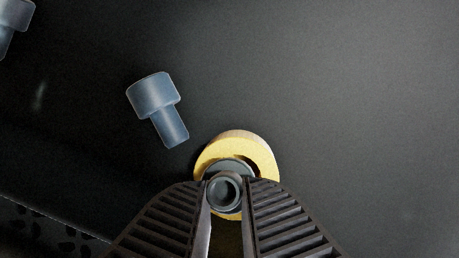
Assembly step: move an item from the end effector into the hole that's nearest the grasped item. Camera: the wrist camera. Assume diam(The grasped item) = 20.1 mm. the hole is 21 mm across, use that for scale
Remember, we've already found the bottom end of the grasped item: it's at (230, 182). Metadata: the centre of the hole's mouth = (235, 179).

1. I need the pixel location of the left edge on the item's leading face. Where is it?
(205, 177)
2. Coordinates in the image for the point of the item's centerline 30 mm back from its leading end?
(223, 192)
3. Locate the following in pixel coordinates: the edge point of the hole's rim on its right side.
(261, 184)
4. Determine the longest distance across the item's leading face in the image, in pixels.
51 px
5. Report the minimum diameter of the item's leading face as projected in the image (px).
50 px
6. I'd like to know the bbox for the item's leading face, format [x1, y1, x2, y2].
[205, 157, 255, 208]
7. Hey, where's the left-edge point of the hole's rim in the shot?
(210, 174)
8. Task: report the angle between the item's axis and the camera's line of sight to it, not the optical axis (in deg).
7 degrees
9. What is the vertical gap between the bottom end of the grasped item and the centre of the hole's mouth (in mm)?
3.6 mm
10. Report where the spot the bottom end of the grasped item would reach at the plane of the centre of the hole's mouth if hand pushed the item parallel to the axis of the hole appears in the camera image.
(230, 180)
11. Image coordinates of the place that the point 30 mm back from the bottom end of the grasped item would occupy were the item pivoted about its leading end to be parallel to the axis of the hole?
(224, 211)
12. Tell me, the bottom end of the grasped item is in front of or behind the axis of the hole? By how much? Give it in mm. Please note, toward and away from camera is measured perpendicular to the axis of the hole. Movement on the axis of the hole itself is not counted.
behind, 0.5 mm
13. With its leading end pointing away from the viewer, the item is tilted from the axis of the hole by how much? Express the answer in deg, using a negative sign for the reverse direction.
+11
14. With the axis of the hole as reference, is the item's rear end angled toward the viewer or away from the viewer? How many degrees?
toward, 11 degrees
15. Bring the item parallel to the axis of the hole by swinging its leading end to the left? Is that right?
yes
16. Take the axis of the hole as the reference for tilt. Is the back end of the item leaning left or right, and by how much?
Left, 3°
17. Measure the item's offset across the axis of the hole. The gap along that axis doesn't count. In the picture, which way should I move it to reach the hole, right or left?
right
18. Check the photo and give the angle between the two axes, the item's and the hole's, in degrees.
11 degrees
